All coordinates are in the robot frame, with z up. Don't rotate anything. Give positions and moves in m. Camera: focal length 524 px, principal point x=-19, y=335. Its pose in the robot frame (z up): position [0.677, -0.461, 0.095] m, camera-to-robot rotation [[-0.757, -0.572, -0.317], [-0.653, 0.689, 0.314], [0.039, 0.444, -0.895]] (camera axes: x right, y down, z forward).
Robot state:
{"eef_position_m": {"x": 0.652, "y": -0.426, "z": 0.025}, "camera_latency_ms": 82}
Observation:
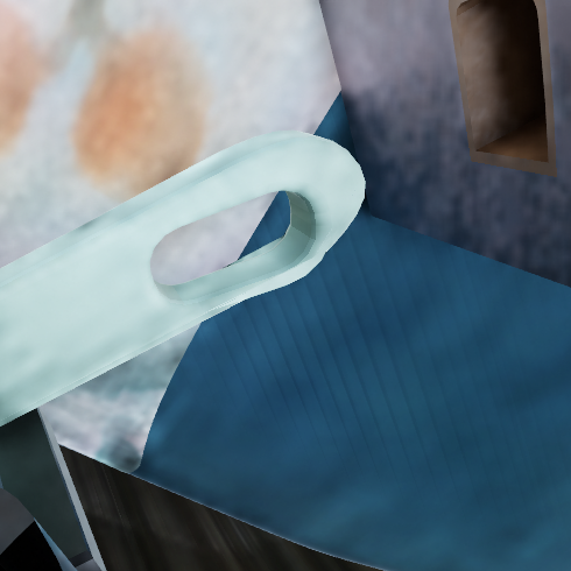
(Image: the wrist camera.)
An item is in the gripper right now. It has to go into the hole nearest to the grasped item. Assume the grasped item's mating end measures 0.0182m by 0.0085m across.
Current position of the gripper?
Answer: {"x": 0.652, "y": -0.426, "z": 0.025}
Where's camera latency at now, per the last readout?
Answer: 82 ms
